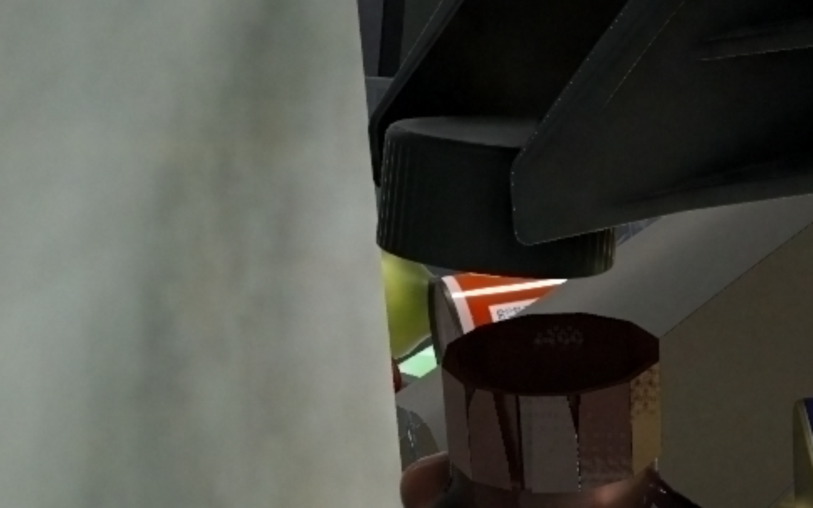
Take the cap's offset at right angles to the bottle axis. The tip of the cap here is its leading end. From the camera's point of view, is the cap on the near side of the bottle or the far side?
The far side.

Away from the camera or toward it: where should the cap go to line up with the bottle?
Toward it

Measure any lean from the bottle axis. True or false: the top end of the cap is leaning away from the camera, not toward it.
True

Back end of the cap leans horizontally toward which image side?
Right

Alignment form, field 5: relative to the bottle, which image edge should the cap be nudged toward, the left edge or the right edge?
Right edge
